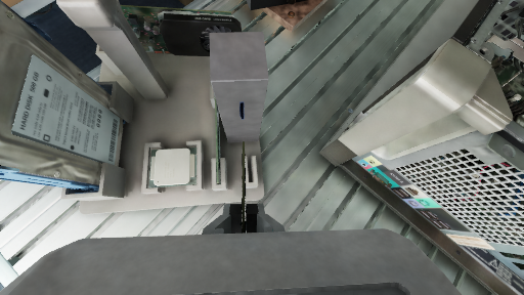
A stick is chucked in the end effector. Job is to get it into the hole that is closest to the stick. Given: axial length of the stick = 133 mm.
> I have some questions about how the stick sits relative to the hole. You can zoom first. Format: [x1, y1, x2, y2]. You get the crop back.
[140, 60, 350, 270]
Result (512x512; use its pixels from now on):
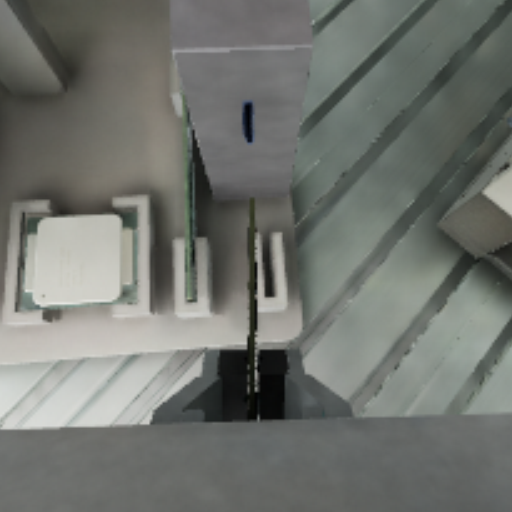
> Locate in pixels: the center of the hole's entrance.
(248, 124)
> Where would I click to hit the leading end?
(252, 211)
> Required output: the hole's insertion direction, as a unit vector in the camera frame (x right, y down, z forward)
[-0.09, -0.95, 0.28]
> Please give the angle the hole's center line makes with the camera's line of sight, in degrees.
63.4
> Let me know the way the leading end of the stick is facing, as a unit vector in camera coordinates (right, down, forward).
[-0.02, -0.96, 0.28]
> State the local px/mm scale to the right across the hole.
2.7
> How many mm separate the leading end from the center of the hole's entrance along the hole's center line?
33.2 mm
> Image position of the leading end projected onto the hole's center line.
(254, 209)
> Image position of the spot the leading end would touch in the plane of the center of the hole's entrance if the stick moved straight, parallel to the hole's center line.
(247, 126)
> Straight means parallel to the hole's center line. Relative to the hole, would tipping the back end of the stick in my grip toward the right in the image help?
Yes
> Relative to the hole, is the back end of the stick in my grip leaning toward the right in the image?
No
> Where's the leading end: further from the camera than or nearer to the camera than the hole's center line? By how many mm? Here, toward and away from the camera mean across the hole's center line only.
1.6 mm further
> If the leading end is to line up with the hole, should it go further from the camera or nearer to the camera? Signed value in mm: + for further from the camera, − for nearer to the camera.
-1.6
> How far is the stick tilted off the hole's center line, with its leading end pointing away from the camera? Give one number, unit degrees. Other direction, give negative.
-0.4
